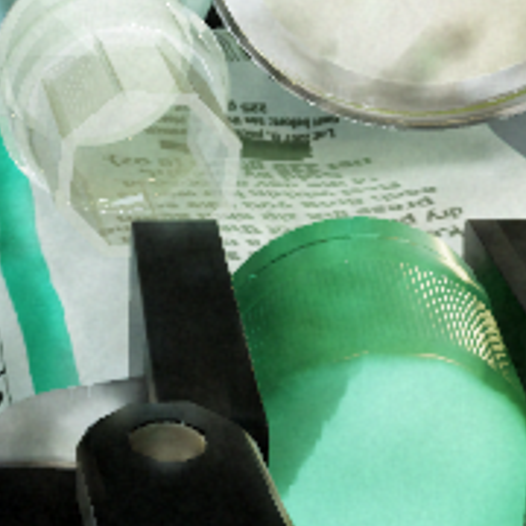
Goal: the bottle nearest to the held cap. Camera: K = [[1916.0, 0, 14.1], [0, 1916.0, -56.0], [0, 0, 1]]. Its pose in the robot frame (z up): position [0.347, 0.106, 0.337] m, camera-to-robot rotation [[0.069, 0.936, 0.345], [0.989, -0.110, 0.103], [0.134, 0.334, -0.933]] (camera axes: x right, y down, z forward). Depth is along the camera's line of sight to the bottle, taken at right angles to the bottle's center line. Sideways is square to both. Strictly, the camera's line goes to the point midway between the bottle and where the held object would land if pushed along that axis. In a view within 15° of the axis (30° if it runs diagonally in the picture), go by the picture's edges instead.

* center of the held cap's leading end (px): (348, 339)
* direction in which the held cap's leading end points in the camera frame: [0.01, -0.37, 0.93]
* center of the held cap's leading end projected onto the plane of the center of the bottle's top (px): (246, 158)
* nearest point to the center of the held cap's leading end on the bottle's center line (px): (231, 361)
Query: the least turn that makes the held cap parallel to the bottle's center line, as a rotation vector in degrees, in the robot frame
[-8, -1, 0]
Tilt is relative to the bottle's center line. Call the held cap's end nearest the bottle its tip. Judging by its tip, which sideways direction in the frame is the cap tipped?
Right
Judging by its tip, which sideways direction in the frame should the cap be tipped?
Left
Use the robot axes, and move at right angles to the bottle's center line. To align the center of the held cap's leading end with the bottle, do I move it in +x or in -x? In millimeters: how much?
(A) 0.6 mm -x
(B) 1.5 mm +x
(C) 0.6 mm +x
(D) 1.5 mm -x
C
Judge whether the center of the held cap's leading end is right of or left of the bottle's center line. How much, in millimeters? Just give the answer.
9.9 mm right
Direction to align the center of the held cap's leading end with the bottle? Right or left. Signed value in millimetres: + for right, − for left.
-9.9
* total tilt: 9°
